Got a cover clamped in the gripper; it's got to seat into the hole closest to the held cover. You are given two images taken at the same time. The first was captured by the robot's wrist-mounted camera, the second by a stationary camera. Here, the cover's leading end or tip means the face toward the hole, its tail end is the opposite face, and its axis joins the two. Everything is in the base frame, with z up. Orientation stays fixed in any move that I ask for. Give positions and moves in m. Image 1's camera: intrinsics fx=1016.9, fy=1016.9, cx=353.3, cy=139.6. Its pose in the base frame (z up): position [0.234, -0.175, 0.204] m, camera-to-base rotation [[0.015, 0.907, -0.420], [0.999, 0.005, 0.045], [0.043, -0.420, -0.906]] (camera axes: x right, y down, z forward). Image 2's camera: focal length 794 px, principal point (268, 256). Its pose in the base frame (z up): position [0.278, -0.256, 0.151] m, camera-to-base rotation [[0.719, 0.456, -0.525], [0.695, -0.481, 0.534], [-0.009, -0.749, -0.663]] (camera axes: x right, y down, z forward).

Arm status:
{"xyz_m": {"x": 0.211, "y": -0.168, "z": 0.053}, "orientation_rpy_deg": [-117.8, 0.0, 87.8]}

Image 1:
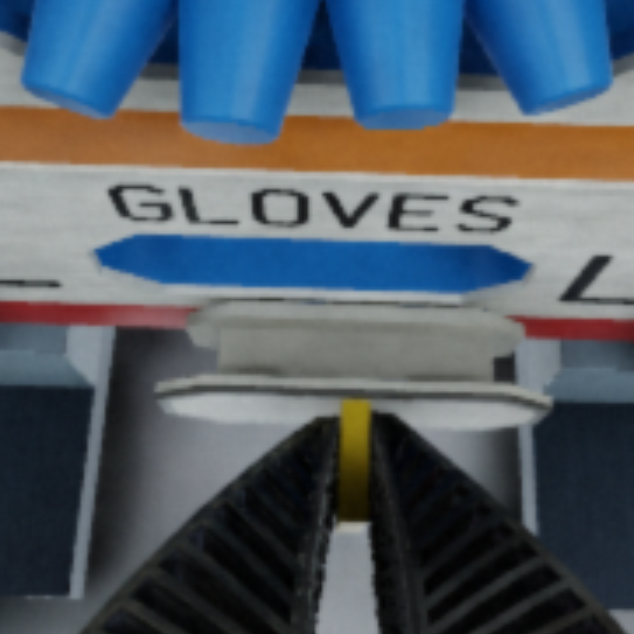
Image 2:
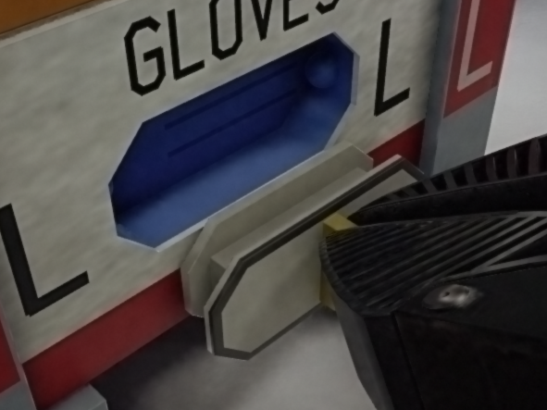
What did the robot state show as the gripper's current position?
{"x": 0.211, "y": -0.168, "z": 0.053}

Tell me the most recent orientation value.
[-117.8, 0.0, 87.8]
